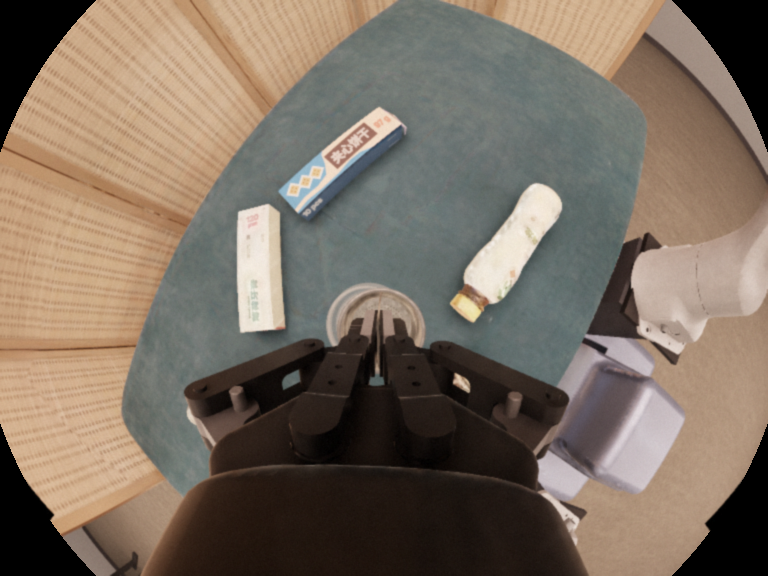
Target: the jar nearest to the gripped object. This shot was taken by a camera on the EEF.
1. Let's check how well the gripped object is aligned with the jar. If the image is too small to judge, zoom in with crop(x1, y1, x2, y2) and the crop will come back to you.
crop(310, 250, 500, 440)
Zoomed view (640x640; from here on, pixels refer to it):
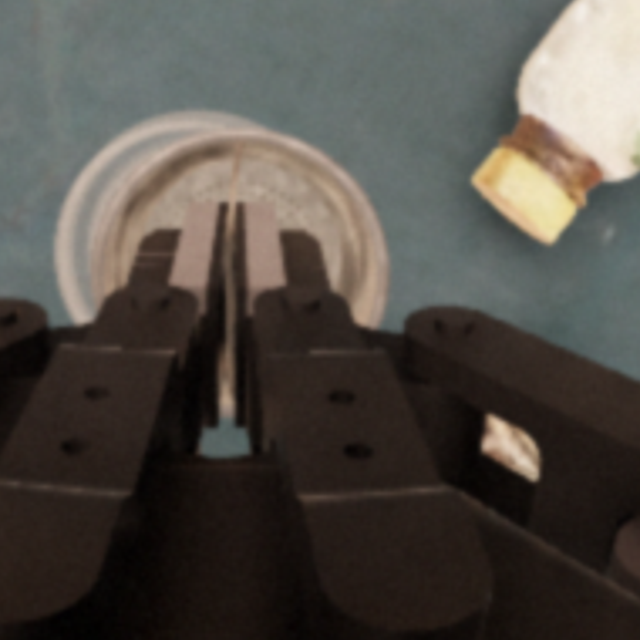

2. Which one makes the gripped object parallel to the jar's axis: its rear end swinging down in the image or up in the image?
Up

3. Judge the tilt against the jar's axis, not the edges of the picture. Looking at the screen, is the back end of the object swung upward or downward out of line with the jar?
downward

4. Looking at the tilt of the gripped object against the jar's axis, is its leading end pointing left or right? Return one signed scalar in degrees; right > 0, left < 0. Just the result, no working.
-6

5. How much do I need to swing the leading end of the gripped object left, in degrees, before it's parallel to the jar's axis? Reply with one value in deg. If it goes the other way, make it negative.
-6

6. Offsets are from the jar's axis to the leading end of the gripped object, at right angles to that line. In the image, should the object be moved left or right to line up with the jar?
Left

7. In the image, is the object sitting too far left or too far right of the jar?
Right

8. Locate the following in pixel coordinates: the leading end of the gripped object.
(240, 260)

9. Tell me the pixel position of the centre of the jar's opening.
(180, 254)

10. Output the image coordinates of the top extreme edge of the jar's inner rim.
(181, 131)

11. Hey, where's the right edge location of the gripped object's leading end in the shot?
(354, 258)

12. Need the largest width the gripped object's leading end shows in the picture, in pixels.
229 px

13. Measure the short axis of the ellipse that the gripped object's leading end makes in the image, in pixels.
222 px

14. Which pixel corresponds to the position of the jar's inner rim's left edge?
(62, 252)

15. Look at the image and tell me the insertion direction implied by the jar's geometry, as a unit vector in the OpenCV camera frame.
[0.10, 0.09, 0.99]

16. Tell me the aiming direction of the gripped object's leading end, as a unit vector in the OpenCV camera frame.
[-0.01, -0.07, 1.00]

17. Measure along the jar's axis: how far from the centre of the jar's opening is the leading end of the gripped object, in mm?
Can't tell exactly when looking along the axis: about 9 to 30 mm. A side view would settle it.

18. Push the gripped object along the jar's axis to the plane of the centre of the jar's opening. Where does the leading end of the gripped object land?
(254, 255)
